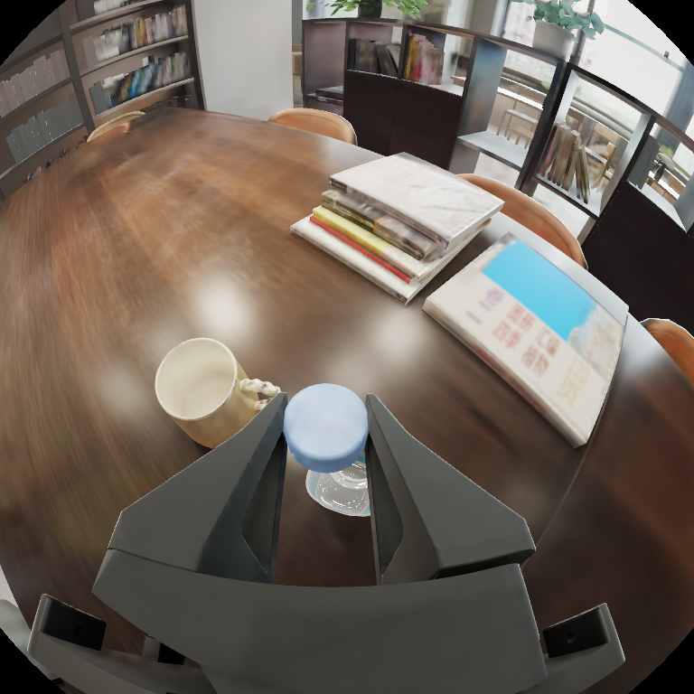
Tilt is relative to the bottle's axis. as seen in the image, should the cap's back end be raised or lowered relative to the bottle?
it should be lowered.
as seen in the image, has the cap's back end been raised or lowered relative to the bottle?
it's been raised.
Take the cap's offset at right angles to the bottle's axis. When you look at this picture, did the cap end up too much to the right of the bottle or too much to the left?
left
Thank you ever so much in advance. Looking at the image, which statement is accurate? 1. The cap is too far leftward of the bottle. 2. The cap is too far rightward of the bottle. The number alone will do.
1
